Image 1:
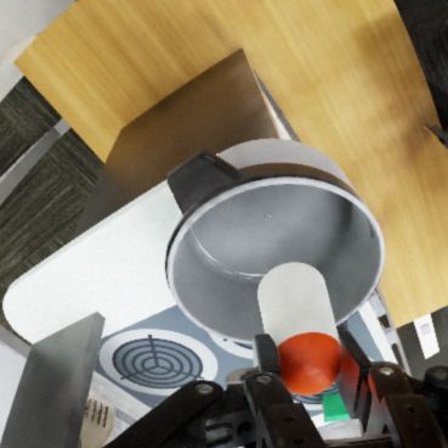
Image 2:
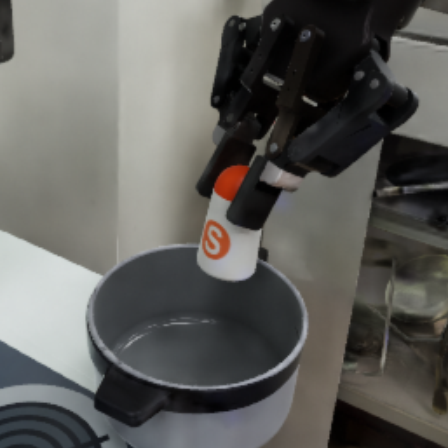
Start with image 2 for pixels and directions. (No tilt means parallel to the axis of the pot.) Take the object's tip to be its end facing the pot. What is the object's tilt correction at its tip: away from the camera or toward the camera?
The tip needs 5° away from the camera.
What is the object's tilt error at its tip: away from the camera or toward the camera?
The tip is off by 5° toward the camera.
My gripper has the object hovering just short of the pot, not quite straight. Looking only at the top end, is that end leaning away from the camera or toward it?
Away from the camera.
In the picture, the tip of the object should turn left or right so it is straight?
right
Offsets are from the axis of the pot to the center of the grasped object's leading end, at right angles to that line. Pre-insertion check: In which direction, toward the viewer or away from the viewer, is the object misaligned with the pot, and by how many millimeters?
Away from the viewer, 6 mm
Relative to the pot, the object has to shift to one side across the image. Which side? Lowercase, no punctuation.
left
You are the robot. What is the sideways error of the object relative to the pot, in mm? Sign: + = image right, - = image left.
+14 mm
